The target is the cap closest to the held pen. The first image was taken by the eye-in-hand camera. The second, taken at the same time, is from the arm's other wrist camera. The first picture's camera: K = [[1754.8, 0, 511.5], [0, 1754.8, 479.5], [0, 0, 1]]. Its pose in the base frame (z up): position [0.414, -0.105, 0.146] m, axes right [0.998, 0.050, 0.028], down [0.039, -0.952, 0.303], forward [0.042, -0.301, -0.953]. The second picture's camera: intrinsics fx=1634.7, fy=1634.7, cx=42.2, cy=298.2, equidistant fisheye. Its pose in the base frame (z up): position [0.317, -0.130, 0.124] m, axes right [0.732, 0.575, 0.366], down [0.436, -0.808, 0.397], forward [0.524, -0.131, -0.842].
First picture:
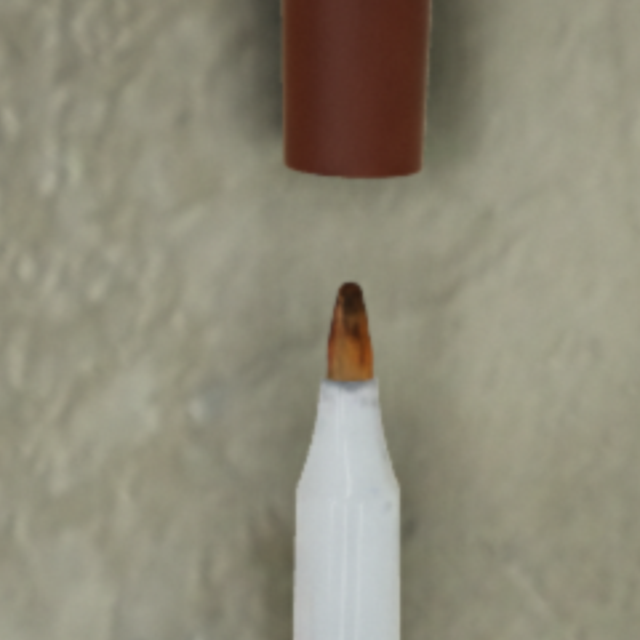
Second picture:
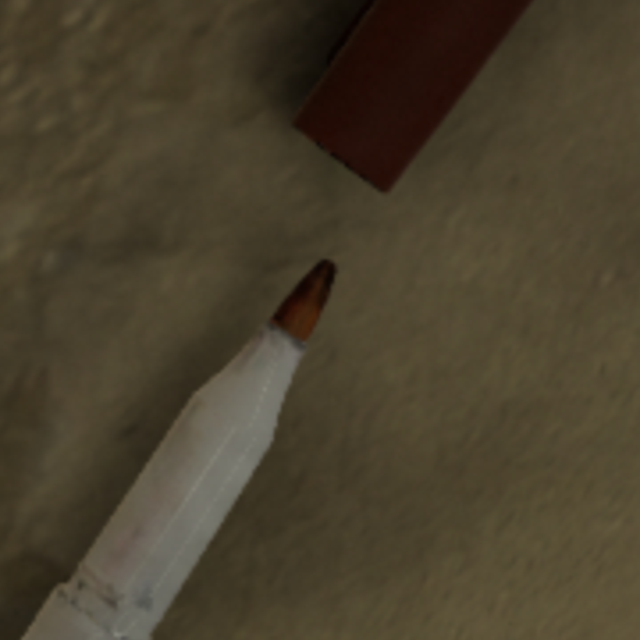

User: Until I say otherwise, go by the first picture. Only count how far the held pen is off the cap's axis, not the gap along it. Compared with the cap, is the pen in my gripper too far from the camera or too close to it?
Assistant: It's too close to the camera.
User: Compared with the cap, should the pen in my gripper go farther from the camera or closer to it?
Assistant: It should go farther from the camera.
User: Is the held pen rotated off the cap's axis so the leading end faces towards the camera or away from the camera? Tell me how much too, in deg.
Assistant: Away, 6°
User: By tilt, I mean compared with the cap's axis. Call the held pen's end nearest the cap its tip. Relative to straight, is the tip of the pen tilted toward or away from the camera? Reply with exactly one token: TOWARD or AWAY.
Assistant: AWAY
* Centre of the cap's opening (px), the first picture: (353, 166)
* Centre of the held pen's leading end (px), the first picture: (350, 282)
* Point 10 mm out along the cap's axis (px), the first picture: (350, 293)
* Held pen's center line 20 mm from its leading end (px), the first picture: (347, 540)
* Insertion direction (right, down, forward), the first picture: [0.05, -0.94, -0.33]
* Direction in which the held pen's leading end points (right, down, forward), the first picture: [0.03, -0.97, -0.22]
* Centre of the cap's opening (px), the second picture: (338, 159)
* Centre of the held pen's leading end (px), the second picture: (331, 260)
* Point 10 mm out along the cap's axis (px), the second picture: (271, 249)
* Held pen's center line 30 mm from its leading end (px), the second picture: (144, 554)
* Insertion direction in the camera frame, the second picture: [0.58, -0.80, -0.15]
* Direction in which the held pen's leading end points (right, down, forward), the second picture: [0.53, -0.85, -0.07]
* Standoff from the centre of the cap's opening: 7.5 mm
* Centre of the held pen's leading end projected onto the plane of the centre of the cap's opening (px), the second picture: (383, 191)
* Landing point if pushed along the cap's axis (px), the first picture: (352, 182)
